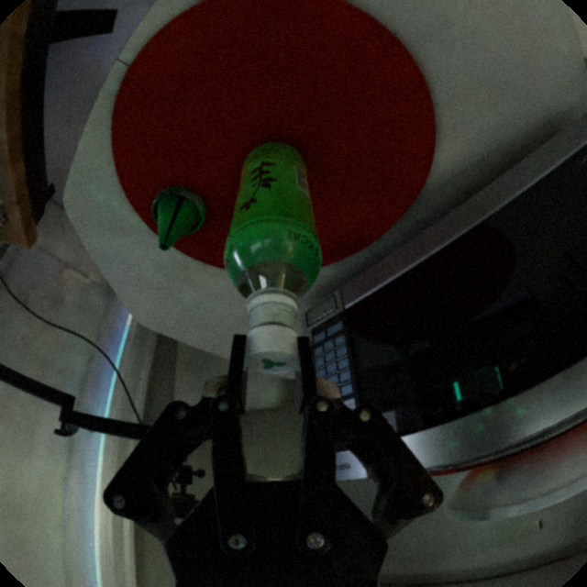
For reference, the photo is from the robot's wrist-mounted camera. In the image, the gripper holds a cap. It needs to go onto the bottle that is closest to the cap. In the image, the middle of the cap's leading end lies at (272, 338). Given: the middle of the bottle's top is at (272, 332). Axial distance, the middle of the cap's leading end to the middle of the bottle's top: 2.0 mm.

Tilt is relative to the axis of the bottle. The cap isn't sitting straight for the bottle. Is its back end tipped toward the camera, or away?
Toward

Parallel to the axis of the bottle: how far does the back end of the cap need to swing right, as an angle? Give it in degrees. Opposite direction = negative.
0.7

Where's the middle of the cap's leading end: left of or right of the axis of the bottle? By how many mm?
left, 0.2 mm
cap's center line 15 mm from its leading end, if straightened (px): (272, 362)
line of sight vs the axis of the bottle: 60.5°
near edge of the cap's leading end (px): (272, 323)
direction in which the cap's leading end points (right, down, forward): [-0.04, -0.77, 0.64]

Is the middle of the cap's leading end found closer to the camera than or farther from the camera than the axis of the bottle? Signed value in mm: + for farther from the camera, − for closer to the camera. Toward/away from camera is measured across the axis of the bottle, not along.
3.2
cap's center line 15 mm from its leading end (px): (272, 362)
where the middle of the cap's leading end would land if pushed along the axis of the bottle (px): (272, 335)
